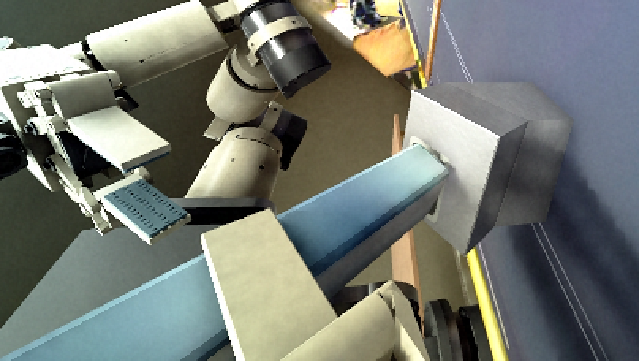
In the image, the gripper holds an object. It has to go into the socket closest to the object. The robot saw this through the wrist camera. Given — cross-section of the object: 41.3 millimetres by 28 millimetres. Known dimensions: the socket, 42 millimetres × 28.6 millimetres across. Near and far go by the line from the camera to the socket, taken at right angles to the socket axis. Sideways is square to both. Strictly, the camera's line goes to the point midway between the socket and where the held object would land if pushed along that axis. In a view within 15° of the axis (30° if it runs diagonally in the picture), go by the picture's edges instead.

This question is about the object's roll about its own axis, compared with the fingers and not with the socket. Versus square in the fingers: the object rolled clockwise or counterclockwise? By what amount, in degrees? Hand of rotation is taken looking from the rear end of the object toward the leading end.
clockwise, 12°
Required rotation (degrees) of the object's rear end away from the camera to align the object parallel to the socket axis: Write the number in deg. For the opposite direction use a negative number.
+4
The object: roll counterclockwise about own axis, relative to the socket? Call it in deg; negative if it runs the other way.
-13
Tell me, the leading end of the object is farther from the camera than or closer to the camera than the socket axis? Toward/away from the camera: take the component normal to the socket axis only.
closer
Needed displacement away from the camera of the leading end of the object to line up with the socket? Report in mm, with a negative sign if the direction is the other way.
+6
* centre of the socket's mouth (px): (423, 178)
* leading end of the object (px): (424, 178)
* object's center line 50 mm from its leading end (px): (362, 220)
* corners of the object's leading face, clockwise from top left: (419, 141), (452, 170), (428, 213), (399, 184)
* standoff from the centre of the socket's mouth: 4 mm
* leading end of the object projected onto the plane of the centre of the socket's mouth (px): (428, 175)
